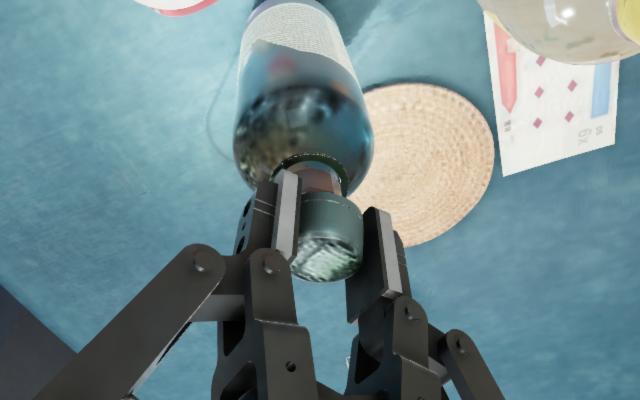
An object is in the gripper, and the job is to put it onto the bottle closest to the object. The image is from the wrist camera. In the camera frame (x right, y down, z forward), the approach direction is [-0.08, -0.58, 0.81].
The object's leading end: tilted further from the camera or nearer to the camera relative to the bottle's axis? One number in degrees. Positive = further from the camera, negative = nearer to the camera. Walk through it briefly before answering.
If it were straight, the object would be seen about 38° from end-on
It's seen about 51° from end-on
Its rear end leans 51 - 38 = 13° further from the camera, so its leading end points nearer to the camera
Final answer: -13
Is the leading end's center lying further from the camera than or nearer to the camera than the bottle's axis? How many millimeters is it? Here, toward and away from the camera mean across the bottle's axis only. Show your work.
Leading end at (321, 218), bottle at (312, 213)
Gap along the axis ≈ 7.6 mm
Pushed straight on, it lands at (320, 205)
Its miss has a component of 6.8 px nearer to the camera
Scale that way ≈ 2.17 px/mm
Offset = 6.8 / 2.17 = 3.1 mm
Final answer: Nearer, 3.1 mm
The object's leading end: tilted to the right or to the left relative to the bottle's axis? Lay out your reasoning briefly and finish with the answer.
Leading end at (321, 218)
10 mm back along its center line: (320, 241)
If it were straight, that would be at (324, 236)
The difference has a component of 4.9 px to the left
At about 2.94 px/mm, that's 4.9 / 2.94 = 1.7 mm
Its rear end leans asin(1.7 / 10) = 10° that way, so its leading end points to the right
Final answer: Right
